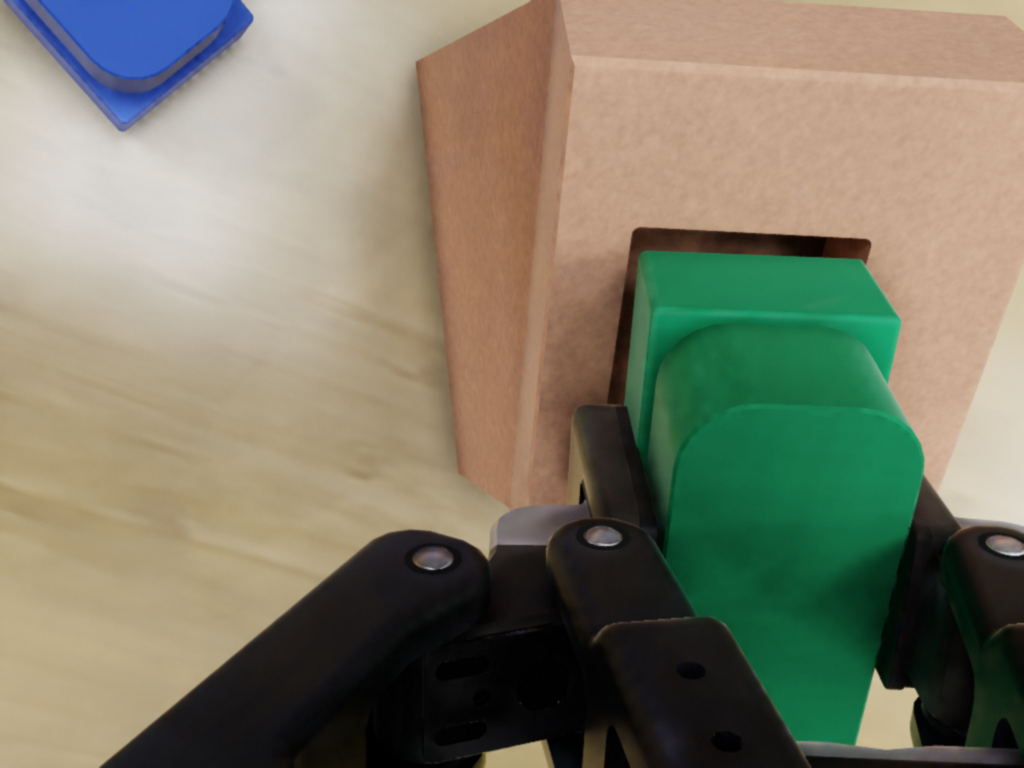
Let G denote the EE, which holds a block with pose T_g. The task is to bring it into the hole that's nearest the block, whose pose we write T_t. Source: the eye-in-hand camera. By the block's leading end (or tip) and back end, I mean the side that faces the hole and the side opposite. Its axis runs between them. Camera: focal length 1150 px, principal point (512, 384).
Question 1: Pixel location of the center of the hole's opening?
(713, 422)
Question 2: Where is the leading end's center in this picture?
(723, 448)
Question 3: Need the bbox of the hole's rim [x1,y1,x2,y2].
[582, 226, 873, 579]
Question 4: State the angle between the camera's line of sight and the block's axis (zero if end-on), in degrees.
33.3
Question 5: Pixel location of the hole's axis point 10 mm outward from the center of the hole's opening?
(724, 464)
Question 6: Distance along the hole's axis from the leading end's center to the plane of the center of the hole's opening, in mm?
4 mm
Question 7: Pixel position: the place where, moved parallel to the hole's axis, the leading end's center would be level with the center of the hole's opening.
(718, 430)
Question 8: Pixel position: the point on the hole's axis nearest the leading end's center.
(717, 440)
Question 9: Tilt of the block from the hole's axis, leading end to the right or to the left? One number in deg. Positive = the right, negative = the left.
0.2
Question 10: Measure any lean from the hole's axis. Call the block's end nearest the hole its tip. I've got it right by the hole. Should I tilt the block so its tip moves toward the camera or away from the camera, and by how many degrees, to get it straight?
Tip toward the camera, 6.7°
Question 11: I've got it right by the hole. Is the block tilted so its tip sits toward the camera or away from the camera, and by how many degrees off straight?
Tip away from the camera, 6.7°
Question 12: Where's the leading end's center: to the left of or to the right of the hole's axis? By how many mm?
0 mm
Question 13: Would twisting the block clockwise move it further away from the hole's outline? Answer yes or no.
No
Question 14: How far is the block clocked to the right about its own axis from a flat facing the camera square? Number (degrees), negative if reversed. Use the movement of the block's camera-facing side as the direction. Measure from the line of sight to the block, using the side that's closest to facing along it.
20.0
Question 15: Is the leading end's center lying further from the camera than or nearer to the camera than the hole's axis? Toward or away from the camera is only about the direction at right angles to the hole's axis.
Further
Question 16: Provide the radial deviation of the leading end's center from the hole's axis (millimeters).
2
